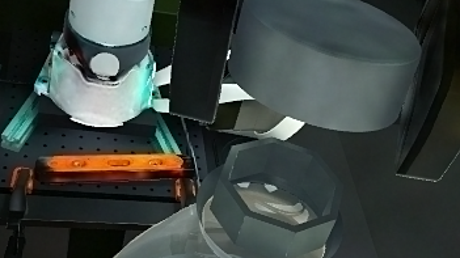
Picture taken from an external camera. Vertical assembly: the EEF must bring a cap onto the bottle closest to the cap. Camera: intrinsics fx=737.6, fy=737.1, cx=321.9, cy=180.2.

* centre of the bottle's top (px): (283, 181)
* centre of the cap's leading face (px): (314, 86)
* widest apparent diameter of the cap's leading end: 178 px
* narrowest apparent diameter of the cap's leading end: 72 px
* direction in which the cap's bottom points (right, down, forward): [-0.29, 0.81, 0.51]
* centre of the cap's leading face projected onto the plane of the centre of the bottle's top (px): (281, 173)
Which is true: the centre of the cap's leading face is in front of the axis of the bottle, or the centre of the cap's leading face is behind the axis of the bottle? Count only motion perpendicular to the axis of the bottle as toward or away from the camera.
behind
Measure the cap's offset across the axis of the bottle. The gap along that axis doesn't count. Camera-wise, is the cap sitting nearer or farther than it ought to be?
farther
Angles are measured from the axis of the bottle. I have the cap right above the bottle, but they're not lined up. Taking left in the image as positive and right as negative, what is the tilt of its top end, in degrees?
3.1°
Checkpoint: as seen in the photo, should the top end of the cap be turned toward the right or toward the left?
right
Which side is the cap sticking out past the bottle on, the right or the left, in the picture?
left
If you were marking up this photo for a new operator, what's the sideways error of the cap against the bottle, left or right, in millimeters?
Left, 1.0 mm
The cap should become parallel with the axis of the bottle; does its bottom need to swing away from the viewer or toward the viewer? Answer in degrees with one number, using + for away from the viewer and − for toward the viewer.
11.4
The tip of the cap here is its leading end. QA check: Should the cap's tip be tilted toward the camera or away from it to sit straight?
The tip should be tilted 11.4° away from the camera.
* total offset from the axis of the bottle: 2.0 mm
